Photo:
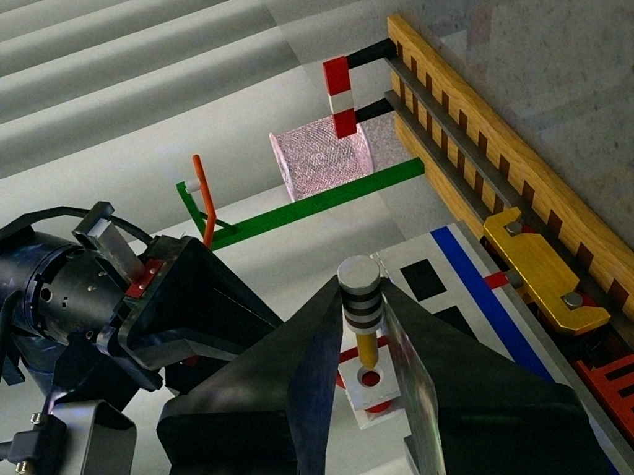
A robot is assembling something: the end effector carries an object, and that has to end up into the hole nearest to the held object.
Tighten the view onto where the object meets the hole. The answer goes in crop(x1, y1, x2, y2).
crop(310, 300, 430, 420)
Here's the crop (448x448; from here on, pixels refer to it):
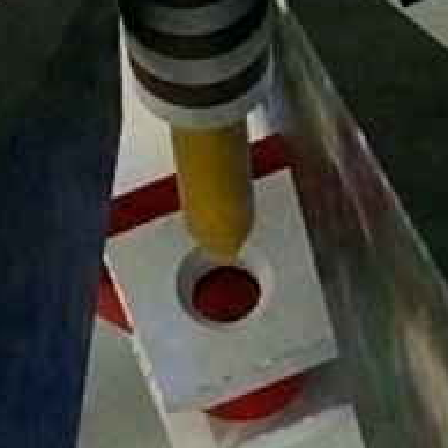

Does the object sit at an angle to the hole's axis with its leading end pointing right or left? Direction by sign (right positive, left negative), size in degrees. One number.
-1

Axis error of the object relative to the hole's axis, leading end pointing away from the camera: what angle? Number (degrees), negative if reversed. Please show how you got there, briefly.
If it were straight, the object would be seen about 26° from end-on
It's seen about 29° from end-on
Its back end leans 29 - 26 = 3° away from the camera, so its leading end points towards the camera
=> -3

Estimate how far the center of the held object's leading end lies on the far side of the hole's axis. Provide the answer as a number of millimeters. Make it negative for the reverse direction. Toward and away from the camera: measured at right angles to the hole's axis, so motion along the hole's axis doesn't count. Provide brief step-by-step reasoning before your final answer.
Leading end at (223, 251), hole at (223, 284)
Gap along the axis ≈ 13.8 mm
Pushed straight in, it lands at (232, 304)
Its miss has a component of 21.5 px towards the camera
Scale that way ≈ 8.01 px/mm
Offset = 21.5 / 8.01 = 2.7 mm
=> -2.7

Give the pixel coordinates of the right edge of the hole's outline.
(266, 277)

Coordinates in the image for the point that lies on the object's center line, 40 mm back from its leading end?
(198, 44)

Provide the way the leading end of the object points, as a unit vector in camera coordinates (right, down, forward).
[0.13, 0.68, 0.72]
